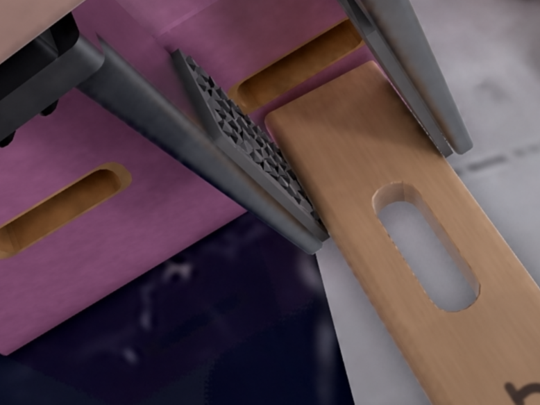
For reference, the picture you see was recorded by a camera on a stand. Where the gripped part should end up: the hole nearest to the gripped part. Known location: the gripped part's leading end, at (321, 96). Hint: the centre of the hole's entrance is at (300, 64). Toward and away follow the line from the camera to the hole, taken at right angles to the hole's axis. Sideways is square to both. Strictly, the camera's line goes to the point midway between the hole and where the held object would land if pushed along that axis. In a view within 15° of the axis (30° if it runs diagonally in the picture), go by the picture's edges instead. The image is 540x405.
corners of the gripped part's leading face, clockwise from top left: (261, 114), (375, 56), (378, 78), (269, 135)
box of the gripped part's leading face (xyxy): [261, 56, 378, 135]
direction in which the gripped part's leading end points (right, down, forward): [-0.42, -0.73, 0.54]
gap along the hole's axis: 2.1 mm
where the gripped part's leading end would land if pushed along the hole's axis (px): (317, 90)

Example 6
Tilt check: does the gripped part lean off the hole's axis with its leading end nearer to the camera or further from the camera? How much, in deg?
1.2° further

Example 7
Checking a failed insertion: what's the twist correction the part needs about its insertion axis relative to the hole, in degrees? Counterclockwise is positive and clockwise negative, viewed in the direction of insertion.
6.1°

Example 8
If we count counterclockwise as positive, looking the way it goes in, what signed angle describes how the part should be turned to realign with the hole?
6.1°

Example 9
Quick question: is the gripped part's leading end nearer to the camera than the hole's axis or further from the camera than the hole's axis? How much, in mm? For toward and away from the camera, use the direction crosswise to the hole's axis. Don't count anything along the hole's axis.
12.7 mm further

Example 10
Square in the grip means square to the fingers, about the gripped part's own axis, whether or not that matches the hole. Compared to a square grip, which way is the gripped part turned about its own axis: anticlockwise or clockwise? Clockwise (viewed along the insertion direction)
clockwise

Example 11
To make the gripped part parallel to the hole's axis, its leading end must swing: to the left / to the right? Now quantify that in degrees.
0.2° left

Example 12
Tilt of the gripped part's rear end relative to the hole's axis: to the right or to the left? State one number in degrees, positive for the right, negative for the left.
-0.2
